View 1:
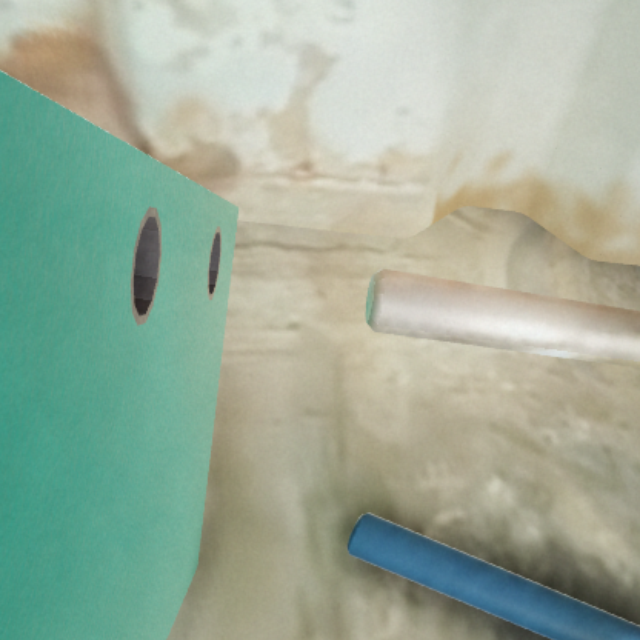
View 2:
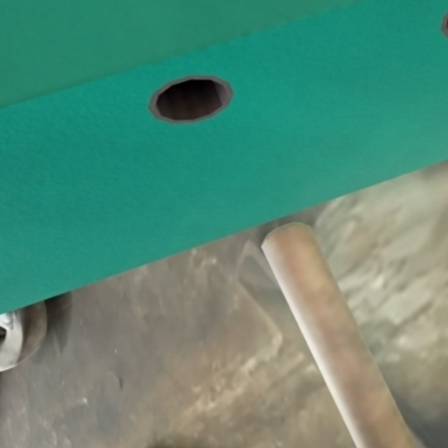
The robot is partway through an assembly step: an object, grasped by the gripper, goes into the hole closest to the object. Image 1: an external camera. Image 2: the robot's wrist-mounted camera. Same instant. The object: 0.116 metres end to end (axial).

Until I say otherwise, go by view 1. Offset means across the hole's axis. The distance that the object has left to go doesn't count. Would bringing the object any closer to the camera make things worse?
No

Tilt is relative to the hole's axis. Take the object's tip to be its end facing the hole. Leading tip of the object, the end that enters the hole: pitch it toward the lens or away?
Away
